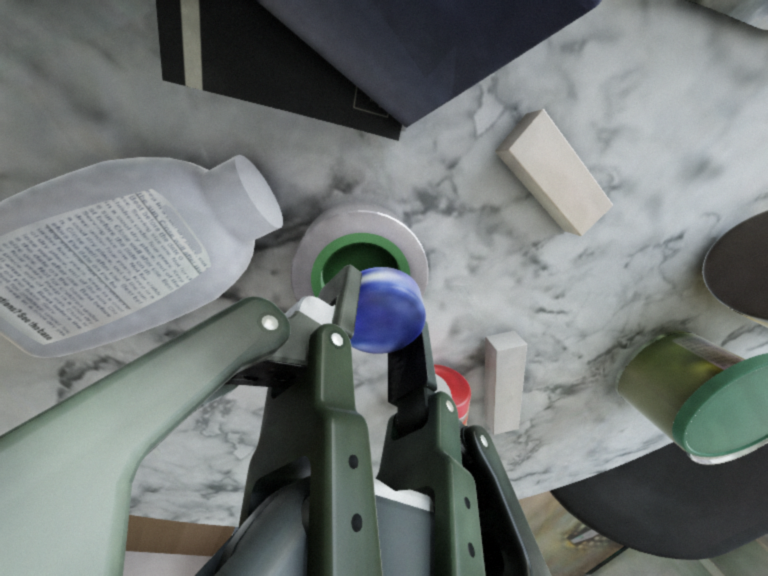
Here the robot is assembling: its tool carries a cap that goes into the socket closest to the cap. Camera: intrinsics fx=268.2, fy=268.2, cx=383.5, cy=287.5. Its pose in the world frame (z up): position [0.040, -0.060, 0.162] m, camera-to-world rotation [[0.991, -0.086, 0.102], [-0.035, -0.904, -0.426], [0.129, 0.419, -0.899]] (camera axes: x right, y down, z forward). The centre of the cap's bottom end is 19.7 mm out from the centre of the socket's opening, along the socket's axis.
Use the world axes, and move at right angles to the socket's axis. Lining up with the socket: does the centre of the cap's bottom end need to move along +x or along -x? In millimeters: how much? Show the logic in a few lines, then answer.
Move right ≈ -6.8 mm, along [0.99, 0.12, 0.00]
Move to the far side ≈ -3.6 mm, along [0.12, -0.99, 0.00]
x: -6.8 × 0.99 + -3.6 × 0.12 = -7.2 mm
Final answer: -x, 7.2 mm
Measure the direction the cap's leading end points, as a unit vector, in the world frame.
[0.07, 0.15, -0.99]
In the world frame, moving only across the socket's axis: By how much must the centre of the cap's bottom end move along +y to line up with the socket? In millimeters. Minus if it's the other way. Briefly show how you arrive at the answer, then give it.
Move right ≈ -6.8 mm, along [0.99, 0.12, 0.00]
Move to the far side ≈ -3.6 mm, along [0.12, -0.99, 0.00]
y: -6.8 × 0.12 + -3.6 × -0.99 = 2.7 mm
Final answer: 2.7
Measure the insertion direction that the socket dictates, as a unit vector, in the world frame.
[0.00, 0.00, -1.00]
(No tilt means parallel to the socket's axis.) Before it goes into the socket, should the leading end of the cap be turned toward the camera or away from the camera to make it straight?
away
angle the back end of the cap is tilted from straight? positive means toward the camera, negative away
-8°
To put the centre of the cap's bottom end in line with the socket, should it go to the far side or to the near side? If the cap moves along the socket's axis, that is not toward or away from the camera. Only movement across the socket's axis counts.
Near side
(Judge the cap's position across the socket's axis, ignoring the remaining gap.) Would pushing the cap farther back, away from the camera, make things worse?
Yes
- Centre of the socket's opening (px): (361,281)
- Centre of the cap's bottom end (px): (379,301)
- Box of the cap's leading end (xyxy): [338, 266, 420, 331]
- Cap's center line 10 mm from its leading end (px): (381,315)
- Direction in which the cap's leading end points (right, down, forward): [-0.06, -0.56, 0.83]
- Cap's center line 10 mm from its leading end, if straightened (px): (382,312)
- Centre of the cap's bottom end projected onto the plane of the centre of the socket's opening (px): (375,284)
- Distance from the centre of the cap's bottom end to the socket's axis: 7.8 mm
